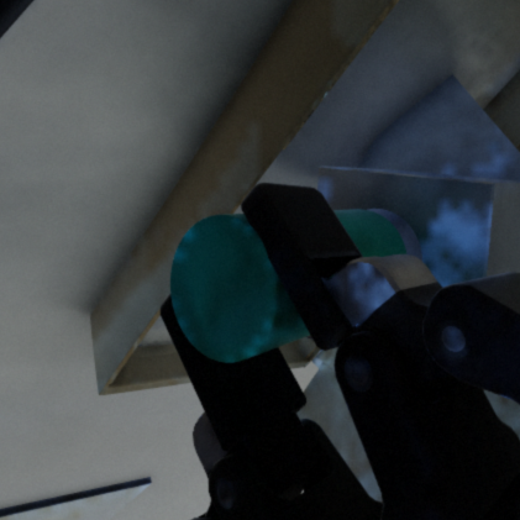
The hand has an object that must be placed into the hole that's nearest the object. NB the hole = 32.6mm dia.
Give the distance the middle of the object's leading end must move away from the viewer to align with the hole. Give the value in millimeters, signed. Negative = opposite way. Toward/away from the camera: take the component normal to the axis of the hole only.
-0.4
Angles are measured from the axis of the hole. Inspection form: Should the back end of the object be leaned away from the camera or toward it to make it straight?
The back end should be leaned 4° away from the camera.
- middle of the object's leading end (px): (362, 259)
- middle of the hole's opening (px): (378, 258)
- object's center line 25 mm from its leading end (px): (315, 269)
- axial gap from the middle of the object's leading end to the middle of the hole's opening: 8.1 mm
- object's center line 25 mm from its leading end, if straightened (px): (310, 269)
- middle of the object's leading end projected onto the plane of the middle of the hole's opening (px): (376, 256)
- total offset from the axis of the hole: 0.8 mm
